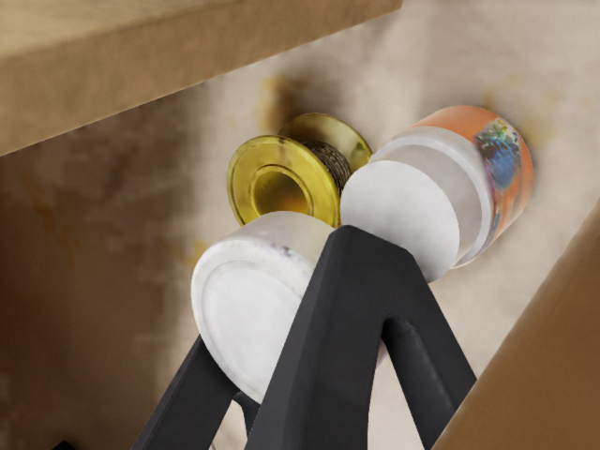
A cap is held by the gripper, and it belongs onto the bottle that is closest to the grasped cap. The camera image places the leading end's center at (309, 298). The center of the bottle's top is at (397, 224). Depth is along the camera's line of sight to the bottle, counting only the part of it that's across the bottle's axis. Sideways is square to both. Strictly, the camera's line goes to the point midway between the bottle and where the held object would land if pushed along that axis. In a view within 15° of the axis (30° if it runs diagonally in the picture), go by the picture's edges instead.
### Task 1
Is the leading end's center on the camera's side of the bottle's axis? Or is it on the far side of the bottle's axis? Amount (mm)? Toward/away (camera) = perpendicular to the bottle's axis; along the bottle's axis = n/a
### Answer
far side, 8 mm

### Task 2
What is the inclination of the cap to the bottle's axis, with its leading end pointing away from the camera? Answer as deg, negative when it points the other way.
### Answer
-0.7
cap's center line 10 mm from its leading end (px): (274, 328)
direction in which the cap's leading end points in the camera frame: [0.55, -0.39, 0.73]
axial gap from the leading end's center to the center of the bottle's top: 21 mm
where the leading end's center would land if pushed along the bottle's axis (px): (368, 247)
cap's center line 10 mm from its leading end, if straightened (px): (275, 327)
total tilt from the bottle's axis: 0.7°
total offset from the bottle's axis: 8 mm
